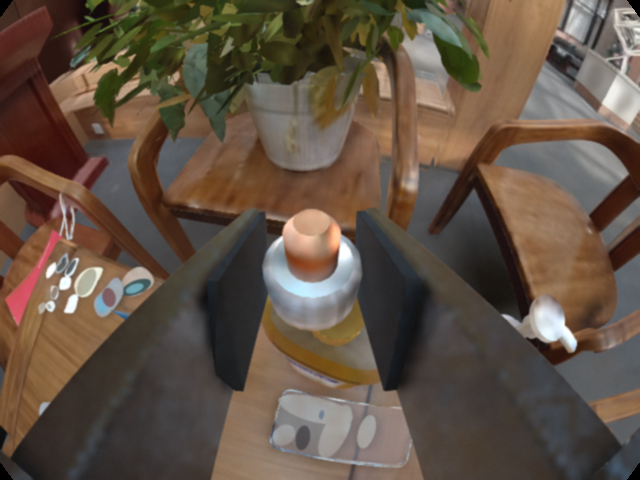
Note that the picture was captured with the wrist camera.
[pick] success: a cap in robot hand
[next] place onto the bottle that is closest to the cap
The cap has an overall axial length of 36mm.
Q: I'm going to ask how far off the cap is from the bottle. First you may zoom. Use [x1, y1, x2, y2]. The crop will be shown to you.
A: [210, 170, 420, 380]
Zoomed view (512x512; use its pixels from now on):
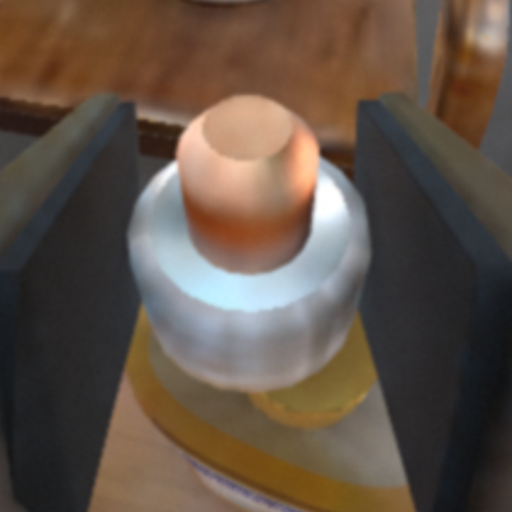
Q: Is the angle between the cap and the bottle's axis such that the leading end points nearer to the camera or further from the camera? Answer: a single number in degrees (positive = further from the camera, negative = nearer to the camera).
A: -7
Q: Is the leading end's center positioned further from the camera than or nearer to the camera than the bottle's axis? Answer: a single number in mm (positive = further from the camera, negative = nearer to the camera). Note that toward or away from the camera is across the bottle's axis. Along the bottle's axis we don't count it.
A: 1.4
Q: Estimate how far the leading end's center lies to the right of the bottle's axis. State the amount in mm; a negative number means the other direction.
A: -10.3
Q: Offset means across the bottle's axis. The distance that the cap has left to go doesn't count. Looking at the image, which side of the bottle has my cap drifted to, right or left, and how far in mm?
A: Left, 10.3 mm
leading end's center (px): (251, 293)
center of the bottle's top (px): (312, 339)
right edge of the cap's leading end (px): (356, 303)
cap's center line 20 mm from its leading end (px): (249, 216)
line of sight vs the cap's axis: 28°
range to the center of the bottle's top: 11.0 cm
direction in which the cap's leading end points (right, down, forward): [-0.01, 0.63, 0.78]
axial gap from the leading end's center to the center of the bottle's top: 14.5 mm
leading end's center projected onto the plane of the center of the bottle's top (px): (252, 325)
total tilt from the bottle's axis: 7°
